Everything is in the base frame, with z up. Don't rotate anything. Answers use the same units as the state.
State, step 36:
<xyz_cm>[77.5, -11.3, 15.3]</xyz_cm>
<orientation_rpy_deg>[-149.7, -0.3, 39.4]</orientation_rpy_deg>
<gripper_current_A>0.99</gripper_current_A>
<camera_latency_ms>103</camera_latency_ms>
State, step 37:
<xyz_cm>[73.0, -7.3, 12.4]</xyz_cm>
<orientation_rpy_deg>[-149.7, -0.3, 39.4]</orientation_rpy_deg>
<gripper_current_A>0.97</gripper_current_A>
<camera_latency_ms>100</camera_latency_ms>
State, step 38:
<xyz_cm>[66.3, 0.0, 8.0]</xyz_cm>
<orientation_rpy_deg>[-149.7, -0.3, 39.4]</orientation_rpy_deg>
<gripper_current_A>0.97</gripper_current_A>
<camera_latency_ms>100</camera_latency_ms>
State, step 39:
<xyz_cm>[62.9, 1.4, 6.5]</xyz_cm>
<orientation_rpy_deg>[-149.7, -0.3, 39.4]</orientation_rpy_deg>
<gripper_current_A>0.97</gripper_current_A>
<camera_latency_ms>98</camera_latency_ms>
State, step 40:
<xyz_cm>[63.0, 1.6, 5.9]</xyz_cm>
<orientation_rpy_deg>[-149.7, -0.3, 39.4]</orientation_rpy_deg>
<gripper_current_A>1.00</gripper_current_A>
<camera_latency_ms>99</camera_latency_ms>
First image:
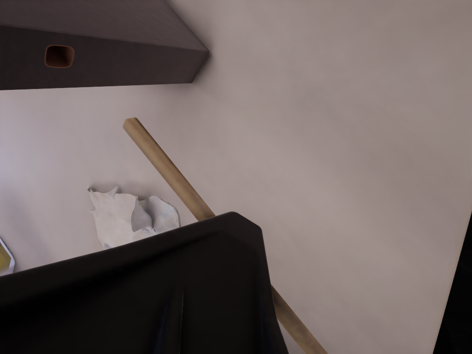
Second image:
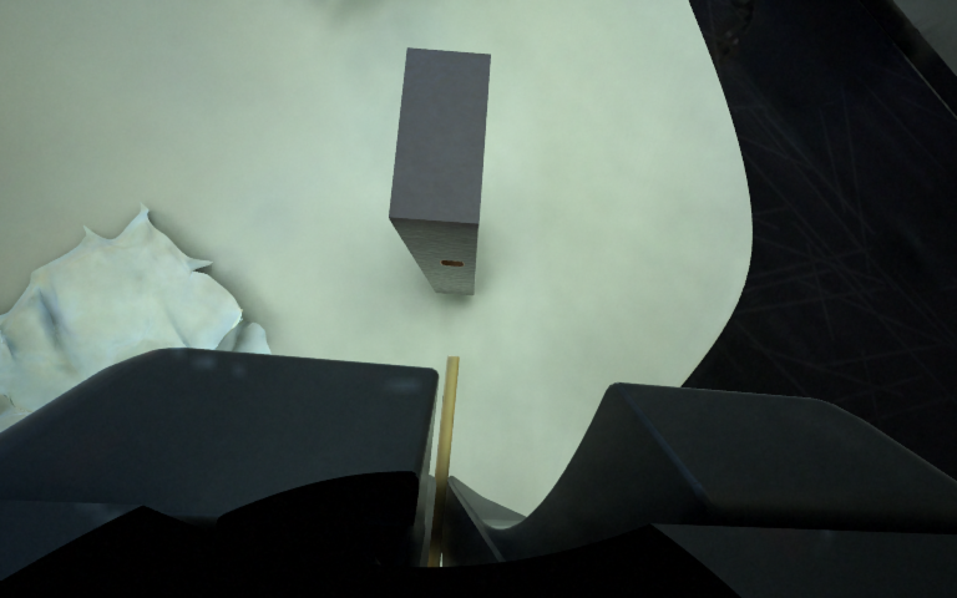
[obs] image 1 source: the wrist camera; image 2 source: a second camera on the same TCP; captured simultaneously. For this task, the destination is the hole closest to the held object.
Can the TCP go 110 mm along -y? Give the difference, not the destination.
[0.0, -11.0, 0.0]
